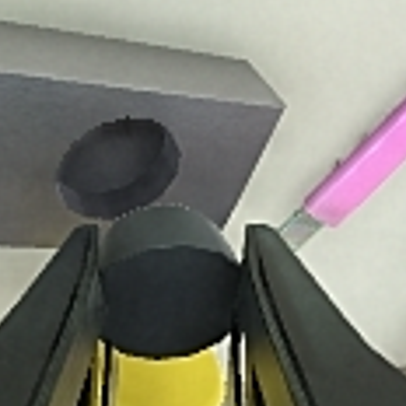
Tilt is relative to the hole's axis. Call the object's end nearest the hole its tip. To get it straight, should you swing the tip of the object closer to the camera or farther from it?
closer

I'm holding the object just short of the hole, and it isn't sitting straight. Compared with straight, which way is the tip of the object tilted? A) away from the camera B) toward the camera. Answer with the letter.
A

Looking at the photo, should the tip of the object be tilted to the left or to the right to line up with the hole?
To the left.
